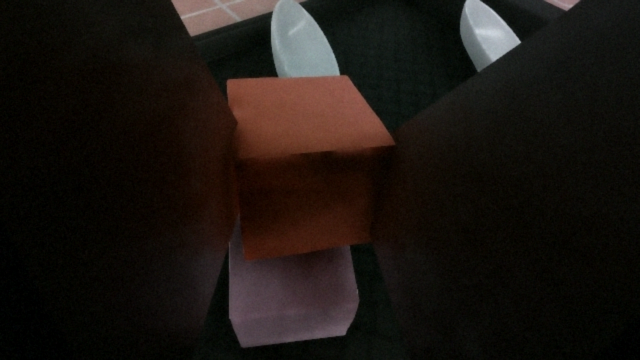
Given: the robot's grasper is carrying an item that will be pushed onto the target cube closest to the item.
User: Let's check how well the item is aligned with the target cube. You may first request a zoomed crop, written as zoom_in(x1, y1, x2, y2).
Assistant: zoom_in(100, 10, 450, 360)
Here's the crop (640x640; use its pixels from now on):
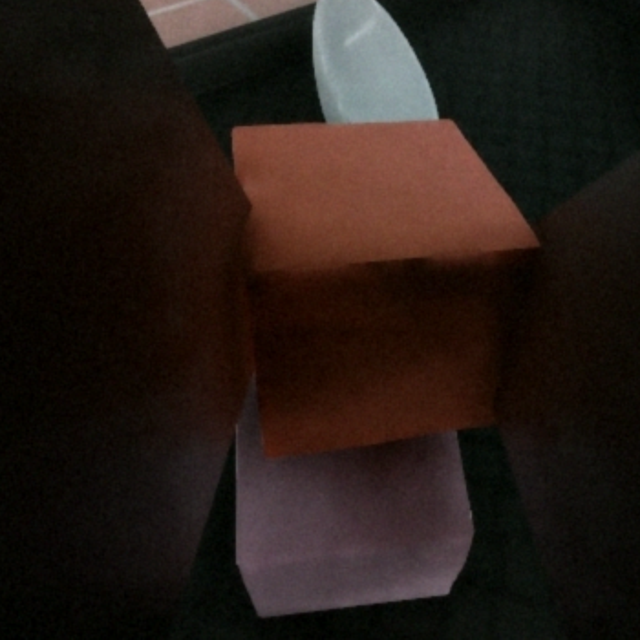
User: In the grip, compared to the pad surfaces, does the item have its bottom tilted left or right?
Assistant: right
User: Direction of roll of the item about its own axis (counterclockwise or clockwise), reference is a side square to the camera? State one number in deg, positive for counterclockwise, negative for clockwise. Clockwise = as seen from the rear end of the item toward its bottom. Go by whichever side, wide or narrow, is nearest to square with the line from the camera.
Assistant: 13
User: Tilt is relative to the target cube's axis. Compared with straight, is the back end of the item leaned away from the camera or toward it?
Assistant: Away from the camera
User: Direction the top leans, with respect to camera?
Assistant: Away from the camera.
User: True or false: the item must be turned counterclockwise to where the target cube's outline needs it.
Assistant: False
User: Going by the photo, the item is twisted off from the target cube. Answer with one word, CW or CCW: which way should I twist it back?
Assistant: CW
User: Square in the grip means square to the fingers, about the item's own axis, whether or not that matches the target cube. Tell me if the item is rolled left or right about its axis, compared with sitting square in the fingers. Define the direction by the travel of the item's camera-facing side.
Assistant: right
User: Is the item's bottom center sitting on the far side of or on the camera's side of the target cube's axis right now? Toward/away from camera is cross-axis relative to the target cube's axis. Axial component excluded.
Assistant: far side
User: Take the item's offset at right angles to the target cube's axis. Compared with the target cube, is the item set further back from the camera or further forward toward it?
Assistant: Further back
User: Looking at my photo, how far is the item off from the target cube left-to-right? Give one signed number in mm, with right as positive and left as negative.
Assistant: +2.2 mm
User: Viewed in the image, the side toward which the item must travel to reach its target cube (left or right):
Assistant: Left
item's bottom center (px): x=362, y=354
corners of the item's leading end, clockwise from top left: x=248, y=294, x=431, y=277, x=501, y=426, x=264, y=463
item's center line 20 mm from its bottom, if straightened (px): x=365, y=273
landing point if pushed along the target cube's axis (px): x=362, y=370
